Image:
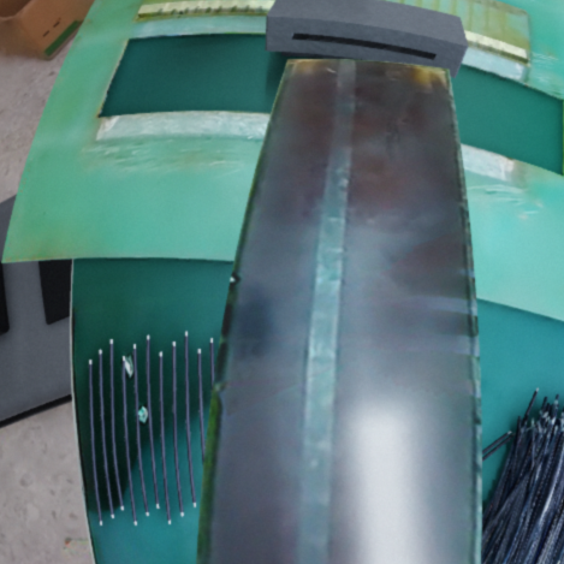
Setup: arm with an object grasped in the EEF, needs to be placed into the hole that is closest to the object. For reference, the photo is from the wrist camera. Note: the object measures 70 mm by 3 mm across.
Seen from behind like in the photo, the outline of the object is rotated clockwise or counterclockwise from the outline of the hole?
counterclockwise

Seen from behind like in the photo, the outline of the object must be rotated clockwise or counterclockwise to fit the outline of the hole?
clockwise

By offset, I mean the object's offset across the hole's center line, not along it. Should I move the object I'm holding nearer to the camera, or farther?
I should move it farther.

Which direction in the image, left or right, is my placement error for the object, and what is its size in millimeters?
Right, 2.8 mm
